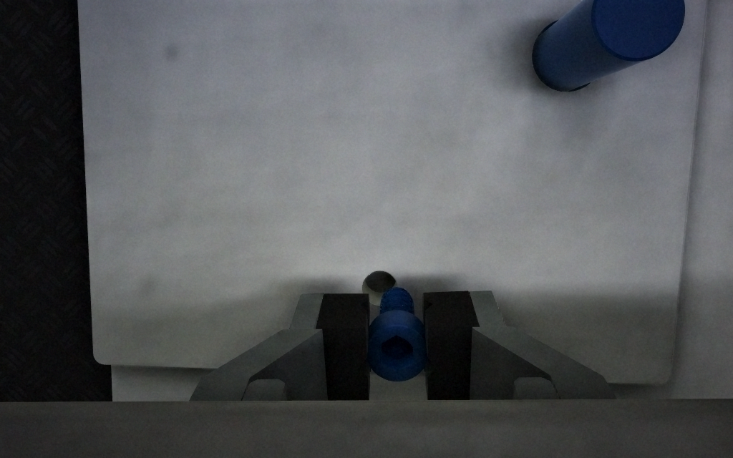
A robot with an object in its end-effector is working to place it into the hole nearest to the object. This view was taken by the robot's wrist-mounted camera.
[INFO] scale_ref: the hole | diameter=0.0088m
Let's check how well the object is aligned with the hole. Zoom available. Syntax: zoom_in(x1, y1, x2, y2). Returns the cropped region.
zoom_in(330, 250, 450, 370)
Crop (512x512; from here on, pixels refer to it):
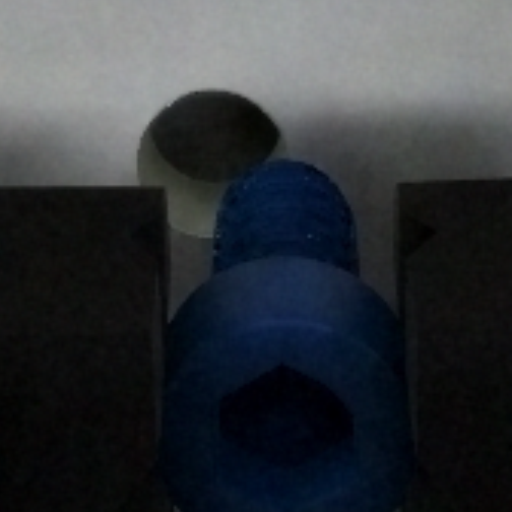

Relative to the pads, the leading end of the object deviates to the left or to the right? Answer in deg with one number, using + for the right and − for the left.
1

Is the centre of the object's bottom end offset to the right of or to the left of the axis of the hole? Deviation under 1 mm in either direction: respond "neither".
right

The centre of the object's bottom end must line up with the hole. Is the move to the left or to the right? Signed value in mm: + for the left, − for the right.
4.4

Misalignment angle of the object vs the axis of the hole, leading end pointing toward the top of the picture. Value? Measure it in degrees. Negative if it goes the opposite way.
6

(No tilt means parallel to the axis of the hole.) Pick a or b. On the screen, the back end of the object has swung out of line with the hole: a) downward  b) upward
a

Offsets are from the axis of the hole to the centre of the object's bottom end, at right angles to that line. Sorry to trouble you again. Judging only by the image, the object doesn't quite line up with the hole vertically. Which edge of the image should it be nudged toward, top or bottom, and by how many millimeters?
Top, 2.8 mm

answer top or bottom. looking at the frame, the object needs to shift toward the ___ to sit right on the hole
top

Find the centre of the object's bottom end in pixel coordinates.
(285, 225)

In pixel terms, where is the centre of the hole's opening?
(212, 164)

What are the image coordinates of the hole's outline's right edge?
(286, 165)

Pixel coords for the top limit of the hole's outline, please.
(212, 91)

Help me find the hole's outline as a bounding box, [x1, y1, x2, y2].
[139, 92, 286, 236]

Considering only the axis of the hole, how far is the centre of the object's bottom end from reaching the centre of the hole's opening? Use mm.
Can't tell exactly when looking along the axis: about 0 to 12 mm. A look from the side would settle it.

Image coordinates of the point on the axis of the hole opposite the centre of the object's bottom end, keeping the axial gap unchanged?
(211, 179)

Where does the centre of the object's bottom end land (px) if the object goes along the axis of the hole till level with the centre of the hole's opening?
(284, 210)
